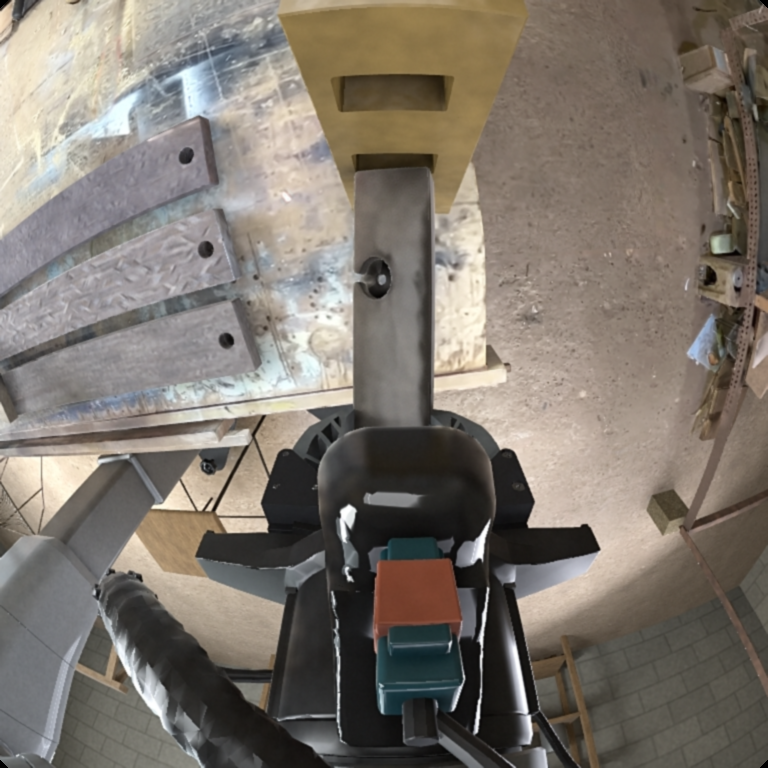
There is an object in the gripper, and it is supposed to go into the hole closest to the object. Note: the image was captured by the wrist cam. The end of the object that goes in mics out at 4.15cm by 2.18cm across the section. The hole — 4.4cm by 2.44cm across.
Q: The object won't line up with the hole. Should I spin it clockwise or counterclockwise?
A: Spin it 12° clockwise.

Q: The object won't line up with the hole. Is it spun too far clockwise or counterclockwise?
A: It's spun 12° too far counterclockwise.

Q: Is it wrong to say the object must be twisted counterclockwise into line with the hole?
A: Yes

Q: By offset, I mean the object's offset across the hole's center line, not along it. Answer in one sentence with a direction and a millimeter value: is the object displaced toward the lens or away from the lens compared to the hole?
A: It is displaced 10 mm away from the lens.

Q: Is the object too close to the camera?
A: No.

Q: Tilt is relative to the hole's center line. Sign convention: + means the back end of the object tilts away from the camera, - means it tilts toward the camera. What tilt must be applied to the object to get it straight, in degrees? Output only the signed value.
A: -4

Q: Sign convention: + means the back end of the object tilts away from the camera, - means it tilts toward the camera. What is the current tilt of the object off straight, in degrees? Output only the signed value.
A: +4
